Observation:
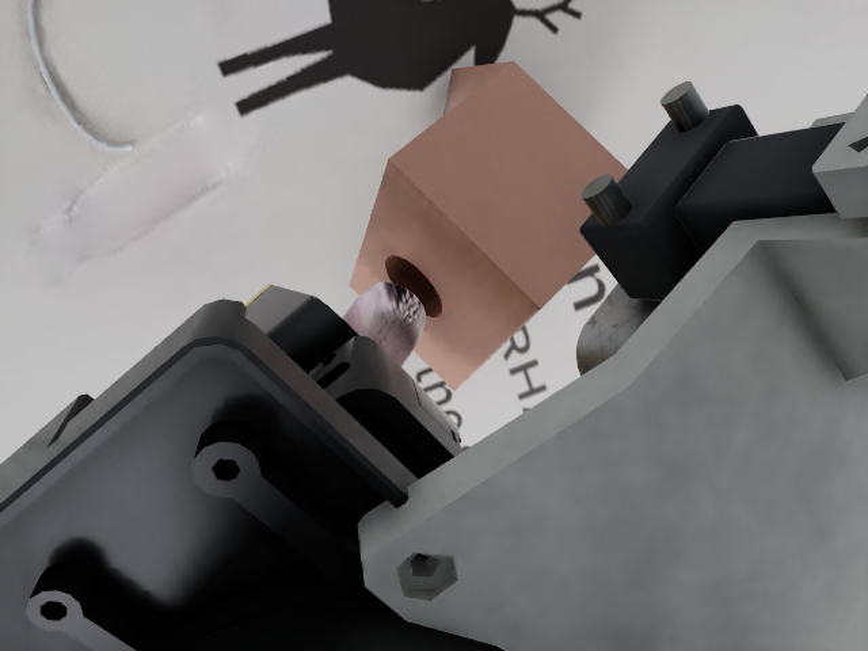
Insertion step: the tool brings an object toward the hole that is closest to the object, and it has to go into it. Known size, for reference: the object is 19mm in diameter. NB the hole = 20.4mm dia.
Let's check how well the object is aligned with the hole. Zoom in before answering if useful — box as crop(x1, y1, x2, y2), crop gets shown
crop(320, 220, 470, 370)
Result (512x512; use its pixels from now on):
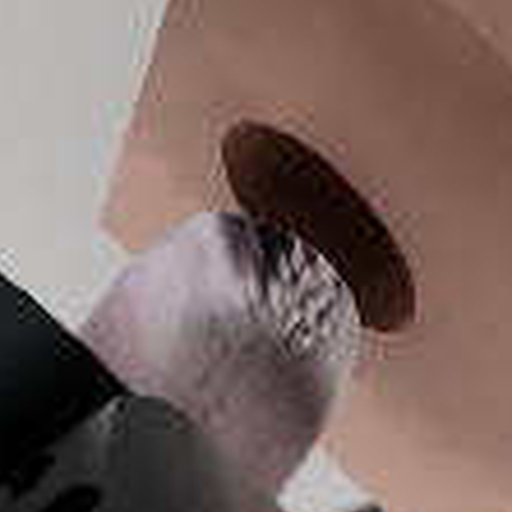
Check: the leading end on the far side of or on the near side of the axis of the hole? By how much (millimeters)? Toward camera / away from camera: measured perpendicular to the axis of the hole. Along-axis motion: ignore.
0.1 mm to the near side
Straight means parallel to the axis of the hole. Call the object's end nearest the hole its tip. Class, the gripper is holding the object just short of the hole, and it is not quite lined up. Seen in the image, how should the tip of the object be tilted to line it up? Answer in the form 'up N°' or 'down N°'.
down 11°
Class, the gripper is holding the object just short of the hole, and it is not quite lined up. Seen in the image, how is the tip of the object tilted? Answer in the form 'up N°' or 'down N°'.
up 11°
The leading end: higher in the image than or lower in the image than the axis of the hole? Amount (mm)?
0.5 mm lower
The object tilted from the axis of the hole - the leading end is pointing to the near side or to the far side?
Far side
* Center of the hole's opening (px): (317, 229)
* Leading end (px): (277, 273)
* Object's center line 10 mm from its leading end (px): (212, 366)
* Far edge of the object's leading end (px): (239, 312)
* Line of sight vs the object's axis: 57 deg
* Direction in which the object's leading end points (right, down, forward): [0.46, -0.71, 0.54]
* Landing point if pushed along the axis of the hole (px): (322, 233)
